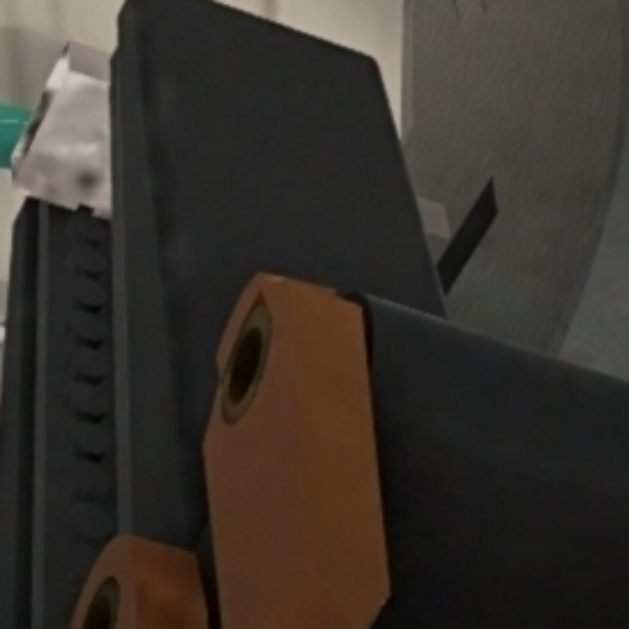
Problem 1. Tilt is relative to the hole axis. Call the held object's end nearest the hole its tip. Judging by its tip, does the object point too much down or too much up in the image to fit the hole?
up
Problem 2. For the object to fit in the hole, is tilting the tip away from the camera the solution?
No
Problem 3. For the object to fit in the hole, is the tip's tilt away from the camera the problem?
Yes
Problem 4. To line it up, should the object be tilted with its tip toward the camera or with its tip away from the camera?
Tilt it 3° with its tip toward the camera.
